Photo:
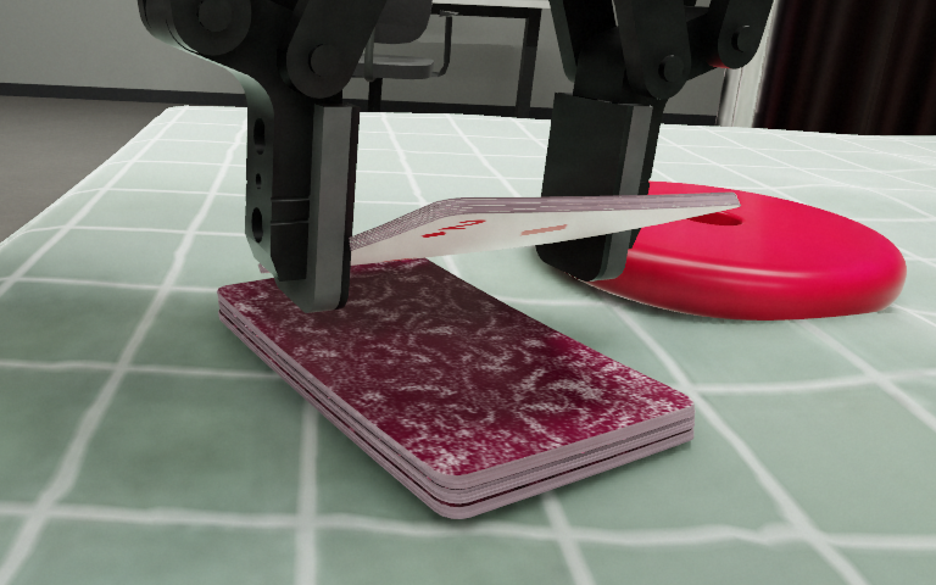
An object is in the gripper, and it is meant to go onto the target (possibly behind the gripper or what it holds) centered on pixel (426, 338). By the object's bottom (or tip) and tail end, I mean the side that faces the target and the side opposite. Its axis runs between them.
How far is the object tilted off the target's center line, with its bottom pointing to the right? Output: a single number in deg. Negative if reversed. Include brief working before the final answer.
Bottom at x=460, y=249
10 mm back along its center line: x=455, y=199
If it were straight, that would be at x=465, y=200
The difference has a component of 10.4 px to the left
At about 5.1 px/mm, that's 10.4 / 5.1 = 2.0 mm
Its tail end leans asin(2.0 / 10) = 12° that way, so its bottom points to the right
Answer: 12

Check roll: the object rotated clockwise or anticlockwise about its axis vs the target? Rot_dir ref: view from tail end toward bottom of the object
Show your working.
Across its bottom, its midline runs from x=327, y=259 to x=576, y=240
Matched to the target, that would run from x=335, y=257 to x=565, y=242
So it's rolled about 6° clockwise
Answer: Clockwise

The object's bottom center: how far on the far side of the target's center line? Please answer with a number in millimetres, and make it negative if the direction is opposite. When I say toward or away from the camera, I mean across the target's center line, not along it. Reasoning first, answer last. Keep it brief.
Bottom at x=460, y=249, target at x=426, y=338
Gap along the axis ≈ 18.6 mm
Pushed straight on, it lands at x=452, y=334
Its miss has a component of 6.6 px further from the camera
Scale that way ≈ 1.96 px/mm
Offset = 6.6 / 1.96 = 3.4 mm
Answer: 3.4

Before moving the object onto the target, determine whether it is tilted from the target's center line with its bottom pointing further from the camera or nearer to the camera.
Nearer
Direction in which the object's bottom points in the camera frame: [0.10, 0.99, -0.07]
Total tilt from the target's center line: 24 degrees
